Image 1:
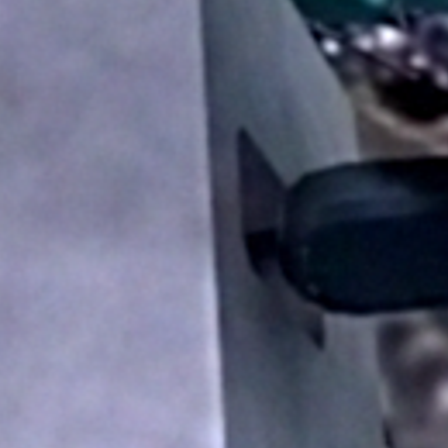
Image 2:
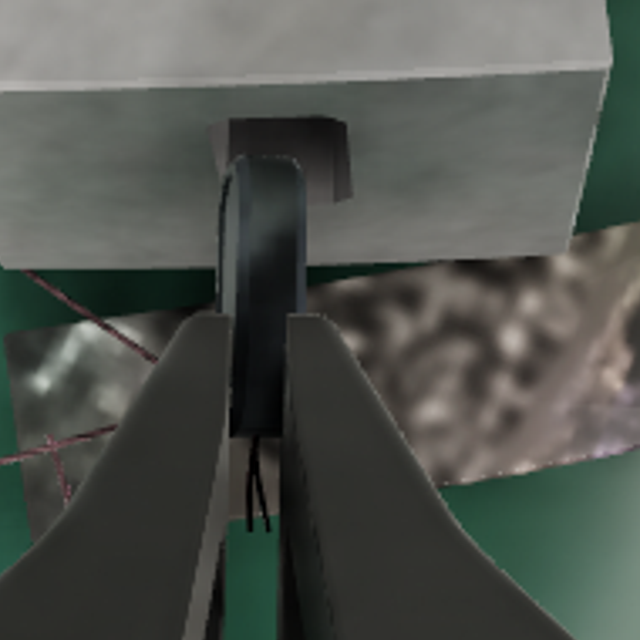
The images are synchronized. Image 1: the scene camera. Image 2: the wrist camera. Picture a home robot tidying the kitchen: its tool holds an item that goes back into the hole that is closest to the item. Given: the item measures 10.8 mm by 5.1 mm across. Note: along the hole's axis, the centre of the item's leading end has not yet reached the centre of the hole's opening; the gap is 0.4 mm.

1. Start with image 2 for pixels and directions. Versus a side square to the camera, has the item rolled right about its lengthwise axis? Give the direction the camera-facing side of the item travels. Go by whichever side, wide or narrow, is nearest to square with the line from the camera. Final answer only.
Yes
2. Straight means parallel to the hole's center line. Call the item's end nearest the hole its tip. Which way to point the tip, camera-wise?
Away from the camera.
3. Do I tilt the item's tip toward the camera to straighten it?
No.
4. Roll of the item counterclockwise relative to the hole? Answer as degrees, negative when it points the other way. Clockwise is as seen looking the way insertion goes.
-16
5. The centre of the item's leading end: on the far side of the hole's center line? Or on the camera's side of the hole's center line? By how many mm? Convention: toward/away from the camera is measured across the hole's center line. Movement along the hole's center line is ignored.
Camera's side, 2.0 mm
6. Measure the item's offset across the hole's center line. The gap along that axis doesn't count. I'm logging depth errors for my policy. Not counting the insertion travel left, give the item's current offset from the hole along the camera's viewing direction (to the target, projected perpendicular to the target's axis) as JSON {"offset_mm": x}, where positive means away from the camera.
{"offset_mm": -2.0}
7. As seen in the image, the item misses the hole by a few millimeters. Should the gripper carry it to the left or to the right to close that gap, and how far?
To the right, 1.7 mm
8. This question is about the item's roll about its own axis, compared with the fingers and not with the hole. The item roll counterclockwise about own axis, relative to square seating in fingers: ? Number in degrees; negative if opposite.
-10
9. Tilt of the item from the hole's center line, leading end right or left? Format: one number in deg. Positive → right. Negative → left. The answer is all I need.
0
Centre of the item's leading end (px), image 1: (280, 247)
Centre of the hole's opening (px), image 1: (283, 243)
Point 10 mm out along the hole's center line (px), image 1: (429, 214)
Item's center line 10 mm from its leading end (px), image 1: (434, 234)
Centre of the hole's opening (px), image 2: (283, 163)
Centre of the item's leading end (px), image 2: (261, 157)
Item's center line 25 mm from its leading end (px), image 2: (254, 484)
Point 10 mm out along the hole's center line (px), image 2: (282, 283)
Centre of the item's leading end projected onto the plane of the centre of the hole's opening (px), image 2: (261, 152)
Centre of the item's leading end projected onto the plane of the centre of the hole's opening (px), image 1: (273, 248)
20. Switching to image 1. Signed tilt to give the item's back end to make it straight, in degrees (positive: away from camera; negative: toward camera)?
-9°
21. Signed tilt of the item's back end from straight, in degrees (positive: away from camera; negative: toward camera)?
+9°
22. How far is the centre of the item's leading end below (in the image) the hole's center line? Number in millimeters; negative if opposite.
0.2
